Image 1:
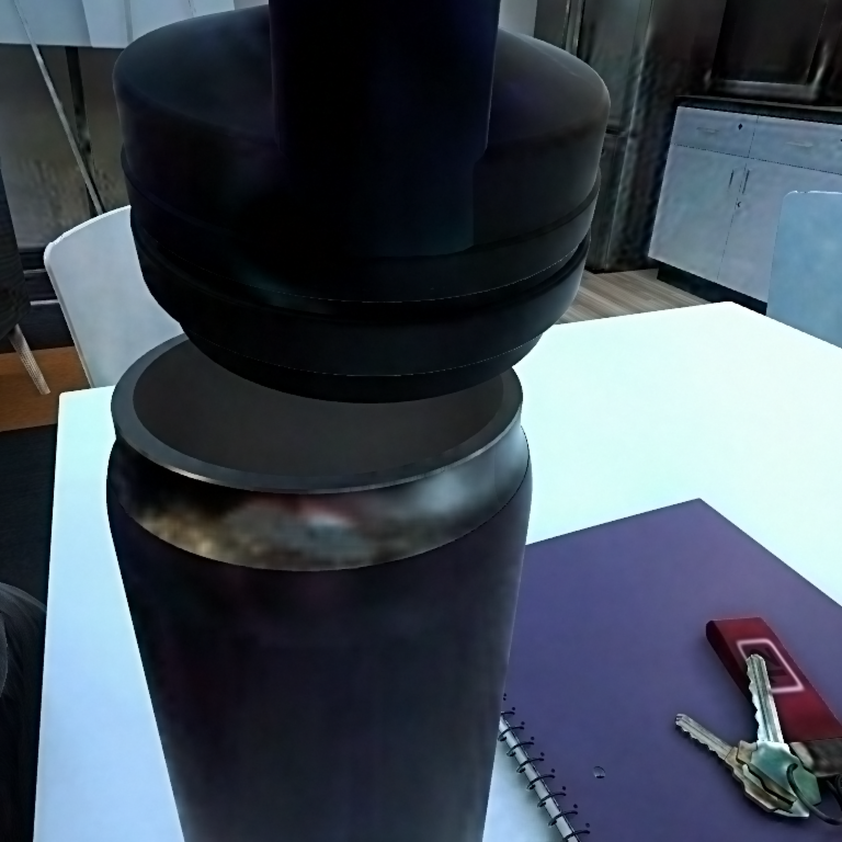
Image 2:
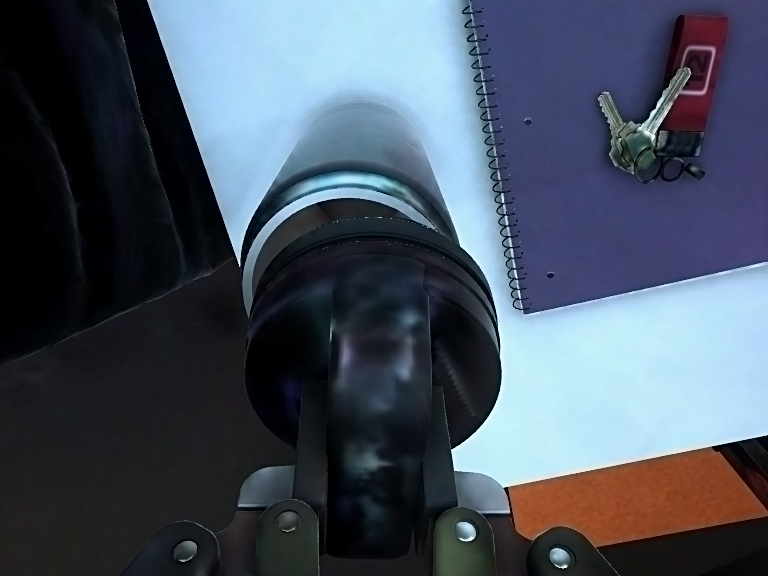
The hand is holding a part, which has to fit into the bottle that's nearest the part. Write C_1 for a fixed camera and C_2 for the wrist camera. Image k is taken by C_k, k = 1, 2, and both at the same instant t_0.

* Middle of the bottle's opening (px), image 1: x=324, y=376
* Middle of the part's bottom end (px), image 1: x=366, y=282
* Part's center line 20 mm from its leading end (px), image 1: x=367, y=179
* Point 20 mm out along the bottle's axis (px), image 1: x=320, y=276
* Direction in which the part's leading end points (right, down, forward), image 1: [-0.07, 0.74, 0.67]
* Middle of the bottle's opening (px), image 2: x=350, y=292
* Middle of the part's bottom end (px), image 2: x=373, y=306
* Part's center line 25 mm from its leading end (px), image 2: x=373, y=357
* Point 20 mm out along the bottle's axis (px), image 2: x=347, y=317
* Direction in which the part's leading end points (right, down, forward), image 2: [-0.01, -0.59, 0.81]
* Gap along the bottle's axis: 17.7 mm
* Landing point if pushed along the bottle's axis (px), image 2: x=373, y=285
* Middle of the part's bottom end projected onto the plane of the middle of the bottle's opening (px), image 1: x=366, y=368
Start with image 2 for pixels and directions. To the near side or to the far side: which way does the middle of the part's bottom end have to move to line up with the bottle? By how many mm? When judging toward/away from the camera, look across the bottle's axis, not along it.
3.3 mm to the far side
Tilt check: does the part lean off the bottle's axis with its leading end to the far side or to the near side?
Near side
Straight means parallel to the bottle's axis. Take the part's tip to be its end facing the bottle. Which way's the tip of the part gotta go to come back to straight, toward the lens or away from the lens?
Away
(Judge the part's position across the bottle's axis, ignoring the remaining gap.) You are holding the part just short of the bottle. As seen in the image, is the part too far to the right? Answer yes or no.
Yes
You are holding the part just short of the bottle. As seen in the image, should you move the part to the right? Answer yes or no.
No
